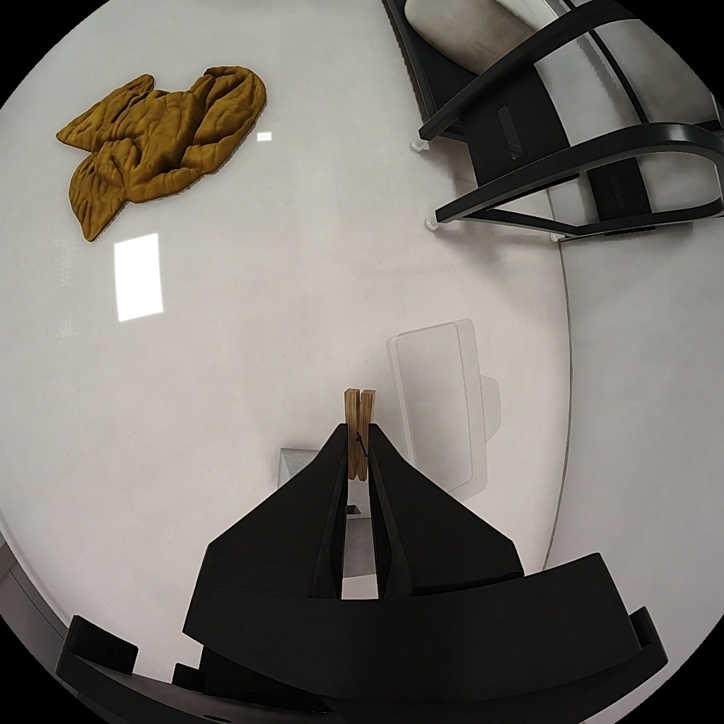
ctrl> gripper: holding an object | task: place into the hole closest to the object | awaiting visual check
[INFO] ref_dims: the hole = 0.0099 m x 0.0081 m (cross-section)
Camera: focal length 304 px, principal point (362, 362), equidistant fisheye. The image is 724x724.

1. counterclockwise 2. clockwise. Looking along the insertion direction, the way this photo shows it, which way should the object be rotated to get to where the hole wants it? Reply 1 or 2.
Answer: 1
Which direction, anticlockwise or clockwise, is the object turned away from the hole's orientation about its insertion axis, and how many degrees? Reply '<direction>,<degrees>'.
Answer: clockwise,32.8
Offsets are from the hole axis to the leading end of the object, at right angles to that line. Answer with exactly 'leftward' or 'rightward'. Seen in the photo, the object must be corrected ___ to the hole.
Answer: leftward
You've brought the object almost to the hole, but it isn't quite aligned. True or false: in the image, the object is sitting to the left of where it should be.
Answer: False
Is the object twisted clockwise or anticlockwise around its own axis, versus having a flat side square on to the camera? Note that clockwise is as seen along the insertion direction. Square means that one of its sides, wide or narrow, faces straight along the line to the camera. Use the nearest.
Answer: clockwise
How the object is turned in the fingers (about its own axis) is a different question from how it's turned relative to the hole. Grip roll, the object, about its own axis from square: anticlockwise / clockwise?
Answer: clockwise
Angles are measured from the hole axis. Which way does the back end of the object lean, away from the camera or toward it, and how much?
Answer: Toward the camera, 6.6 degrees.
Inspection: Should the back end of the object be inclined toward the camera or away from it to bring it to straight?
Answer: The back end should be inclined 6.6° away from the camera.
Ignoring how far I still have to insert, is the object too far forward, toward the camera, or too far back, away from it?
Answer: It's too far forward.
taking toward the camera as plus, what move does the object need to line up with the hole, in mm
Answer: -1.6 mm
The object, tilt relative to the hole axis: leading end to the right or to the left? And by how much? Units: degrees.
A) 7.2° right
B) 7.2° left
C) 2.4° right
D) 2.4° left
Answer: A
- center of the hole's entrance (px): (348, 509)
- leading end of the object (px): (358, 476)
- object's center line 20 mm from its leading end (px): (359, 432)
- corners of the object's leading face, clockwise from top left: (350, 472), (369, 474), (366, 481), (347, 479)
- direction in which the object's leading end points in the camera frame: [-0.02, 0.99, 0.14]
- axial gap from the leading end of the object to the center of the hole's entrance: 17.4 mm
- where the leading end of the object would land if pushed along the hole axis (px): (352, 512)
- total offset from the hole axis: 2.6 mm
